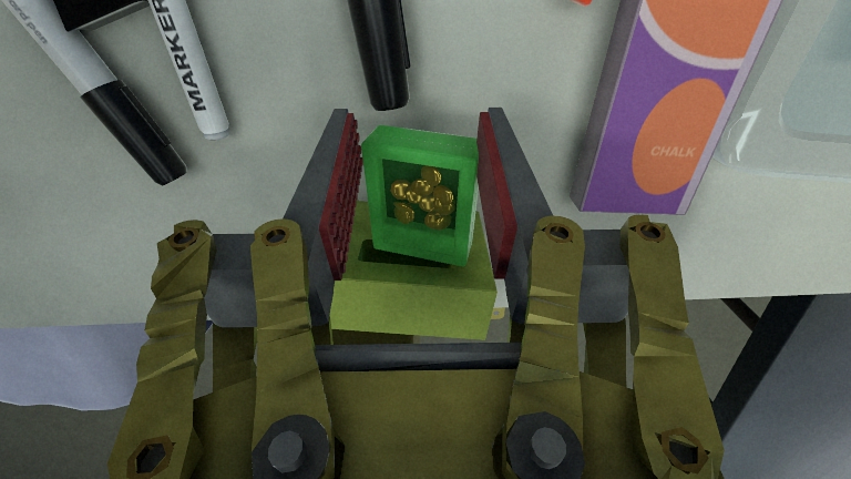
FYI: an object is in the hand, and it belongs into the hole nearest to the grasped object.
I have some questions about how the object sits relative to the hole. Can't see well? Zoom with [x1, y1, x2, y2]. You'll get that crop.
[330, 70, 540, 280]
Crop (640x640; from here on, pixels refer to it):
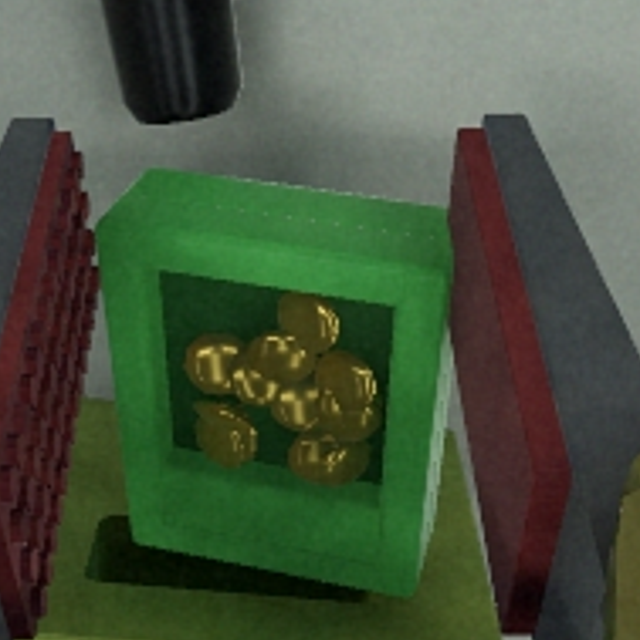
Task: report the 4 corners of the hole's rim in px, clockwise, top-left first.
(100,513), (376,536), (383,605), (82,580)
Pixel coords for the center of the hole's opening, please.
(236,557)
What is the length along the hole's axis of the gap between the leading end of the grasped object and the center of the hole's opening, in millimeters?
4
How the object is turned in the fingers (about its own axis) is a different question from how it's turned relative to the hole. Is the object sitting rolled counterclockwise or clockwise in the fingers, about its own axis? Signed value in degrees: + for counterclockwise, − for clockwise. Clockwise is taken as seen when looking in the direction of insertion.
-17
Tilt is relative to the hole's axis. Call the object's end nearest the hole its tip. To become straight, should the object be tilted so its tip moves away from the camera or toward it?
It should be tilted so its tip moves toward the camera.
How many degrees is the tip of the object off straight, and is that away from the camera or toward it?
10°, away from the camera
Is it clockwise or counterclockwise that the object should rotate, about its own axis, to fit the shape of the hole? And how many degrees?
15 degrees counterclockwise
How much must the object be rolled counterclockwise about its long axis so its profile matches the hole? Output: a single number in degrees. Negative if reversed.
+15
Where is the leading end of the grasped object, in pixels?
(283,537)
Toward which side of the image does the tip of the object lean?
Right
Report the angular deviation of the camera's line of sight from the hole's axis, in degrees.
55
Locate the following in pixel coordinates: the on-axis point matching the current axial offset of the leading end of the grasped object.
(238,534)
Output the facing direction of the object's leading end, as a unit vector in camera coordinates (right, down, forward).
[0.00, 0.74, 0.68]
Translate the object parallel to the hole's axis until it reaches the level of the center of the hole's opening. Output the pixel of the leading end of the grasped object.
(281,560)
